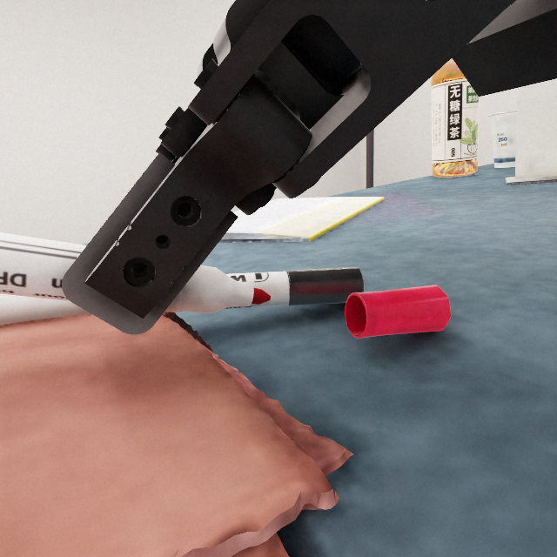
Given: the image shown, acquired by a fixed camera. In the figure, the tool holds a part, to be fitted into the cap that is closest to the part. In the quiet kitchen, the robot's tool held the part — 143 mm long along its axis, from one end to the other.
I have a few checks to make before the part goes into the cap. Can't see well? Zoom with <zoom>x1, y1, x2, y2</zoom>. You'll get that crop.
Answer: <zoom>110, 150, 390, 430</zoom>
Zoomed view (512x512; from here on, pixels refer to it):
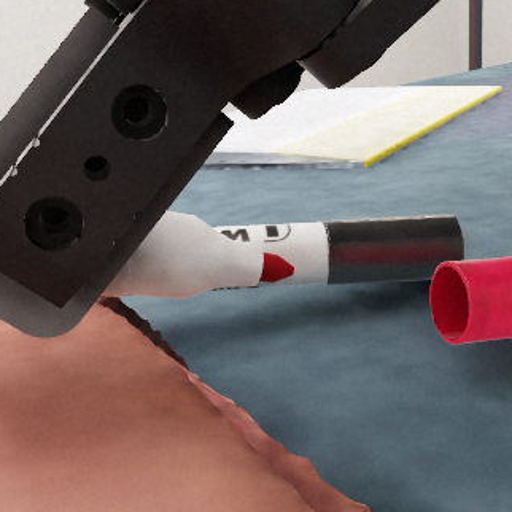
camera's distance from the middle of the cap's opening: 13.0 cm
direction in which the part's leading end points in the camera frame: [0.92, 0.14, 0.35]
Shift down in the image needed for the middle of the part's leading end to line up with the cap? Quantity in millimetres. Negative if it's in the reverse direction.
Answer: 7.5
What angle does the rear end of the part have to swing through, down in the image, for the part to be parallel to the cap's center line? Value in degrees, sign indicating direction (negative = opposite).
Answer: 11
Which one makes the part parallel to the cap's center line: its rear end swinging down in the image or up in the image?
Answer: down
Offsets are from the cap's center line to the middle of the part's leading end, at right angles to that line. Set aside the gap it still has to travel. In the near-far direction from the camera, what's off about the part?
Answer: It's too near the camera.
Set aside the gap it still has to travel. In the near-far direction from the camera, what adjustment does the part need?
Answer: Move it farther from the camera.
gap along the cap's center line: 29.3 mm
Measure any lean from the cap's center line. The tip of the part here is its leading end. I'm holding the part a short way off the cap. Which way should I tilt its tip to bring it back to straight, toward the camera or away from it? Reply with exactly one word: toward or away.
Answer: toward
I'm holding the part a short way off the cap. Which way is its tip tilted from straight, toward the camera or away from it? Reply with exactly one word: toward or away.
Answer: away
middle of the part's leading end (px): [292, 270]
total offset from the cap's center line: 8.1 mm
